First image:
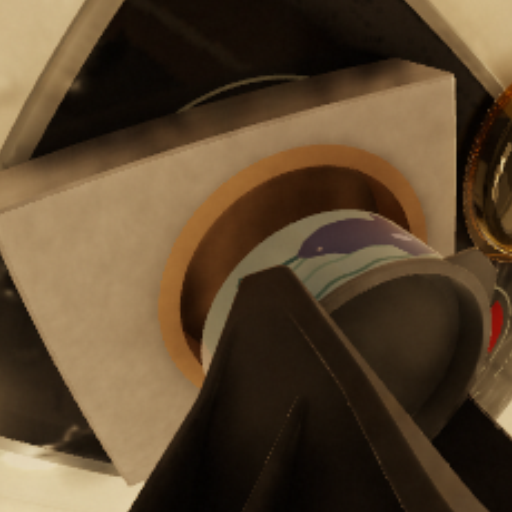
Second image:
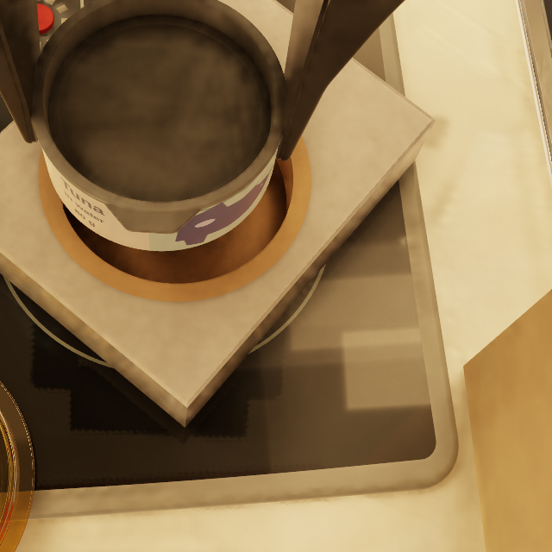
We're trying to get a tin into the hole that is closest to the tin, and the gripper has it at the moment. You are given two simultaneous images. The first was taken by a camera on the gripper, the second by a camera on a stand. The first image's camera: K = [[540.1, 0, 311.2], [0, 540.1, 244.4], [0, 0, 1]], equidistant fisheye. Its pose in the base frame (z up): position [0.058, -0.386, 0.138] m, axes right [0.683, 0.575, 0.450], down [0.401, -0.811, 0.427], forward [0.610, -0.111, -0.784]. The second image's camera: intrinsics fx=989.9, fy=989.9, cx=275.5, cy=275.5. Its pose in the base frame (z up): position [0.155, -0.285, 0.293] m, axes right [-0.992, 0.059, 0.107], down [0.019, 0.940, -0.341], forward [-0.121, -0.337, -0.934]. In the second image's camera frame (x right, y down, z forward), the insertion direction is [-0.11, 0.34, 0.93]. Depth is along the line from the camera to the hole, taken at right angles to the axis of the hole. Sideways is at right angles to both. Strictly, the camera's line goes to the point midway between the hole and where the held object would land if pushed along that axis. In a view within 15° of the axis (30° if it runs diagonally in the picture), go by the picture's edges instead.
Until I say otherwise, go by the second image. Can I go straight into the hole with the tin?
No. Move the tin 4 mm right and 5 mm toward the camera. Then slide it straight in.
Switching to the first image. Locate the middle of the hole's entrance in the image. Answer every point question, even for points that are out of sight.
(306, 289)
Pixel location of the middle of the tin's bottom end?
(321, 326)
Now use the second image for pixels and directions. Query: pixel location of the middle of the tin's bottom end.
(161, 144)
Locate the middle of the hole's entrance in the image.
(176, 173)
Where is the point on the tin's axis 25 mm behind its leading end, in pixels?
(160, 101)
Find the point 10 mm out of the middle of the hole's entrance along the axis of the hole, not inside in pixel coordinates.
(177, 157)
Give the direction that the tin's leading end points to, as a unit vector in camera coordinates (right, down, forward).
[-0.10, 0.32, 0.94]
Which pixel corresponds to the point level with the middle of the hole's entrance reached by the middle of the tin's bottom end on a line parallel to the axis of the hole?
(161, 157)
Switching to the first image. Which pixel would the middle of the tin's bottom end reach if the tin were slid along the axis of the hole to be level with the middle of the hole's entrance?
(307, 310)
